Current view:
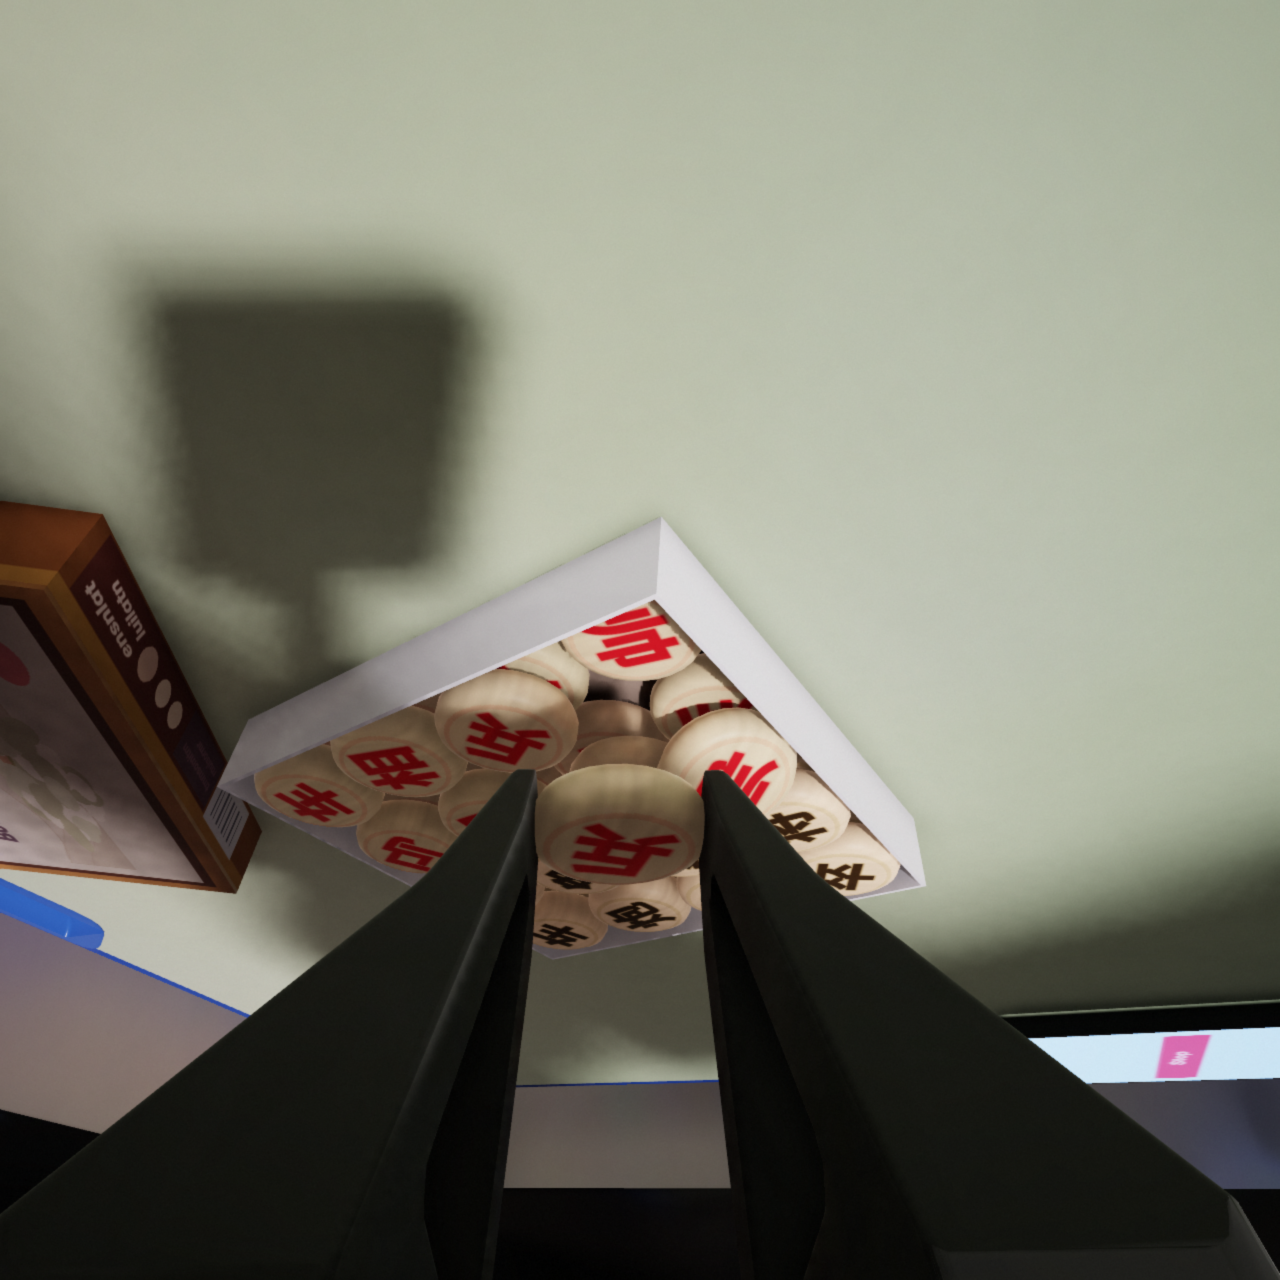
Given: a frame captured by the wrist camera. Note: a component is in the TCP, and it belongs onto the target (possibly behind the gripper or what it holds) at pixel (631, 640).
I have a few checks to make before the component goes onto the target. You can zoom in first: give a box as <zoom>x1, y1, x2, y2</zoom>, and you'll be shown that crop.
<zoom>400, 500, 840, 940</zoom>
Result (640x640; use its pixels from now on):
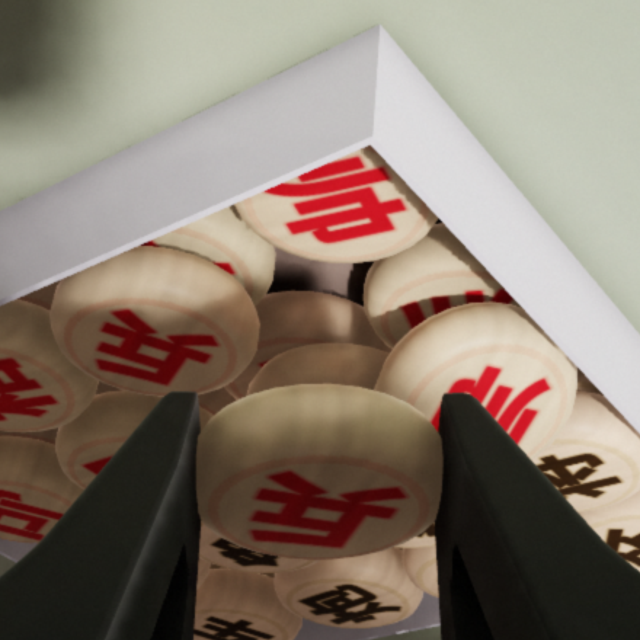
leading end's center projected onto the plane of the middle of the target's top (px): (337, 227)
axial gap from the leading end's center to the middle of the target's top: 28.9 mm
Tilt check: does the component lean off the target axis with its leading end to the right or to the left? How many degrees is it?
4° left
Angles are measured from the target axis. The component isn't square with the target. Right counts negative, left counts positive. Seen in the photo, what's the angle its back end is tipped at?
-4°
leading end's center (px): (319, 441)
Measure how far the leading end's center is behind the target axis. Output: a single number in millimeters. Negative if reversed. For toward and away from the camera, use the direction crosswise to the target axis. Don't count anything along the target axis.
4.3
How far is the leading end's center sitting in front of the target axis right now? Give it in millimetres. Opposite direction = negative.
-4.3
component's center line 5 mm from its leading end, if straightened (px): (315, 485)
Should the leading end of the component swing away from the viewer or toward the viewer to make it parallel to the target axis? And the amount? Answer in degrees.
1° toward
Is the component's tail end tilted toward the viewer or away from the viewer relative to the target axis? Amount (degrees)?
1° toward
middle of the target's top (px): (336, 204)
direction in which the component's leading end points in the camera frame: [-0.02, -0.74, 0.67]
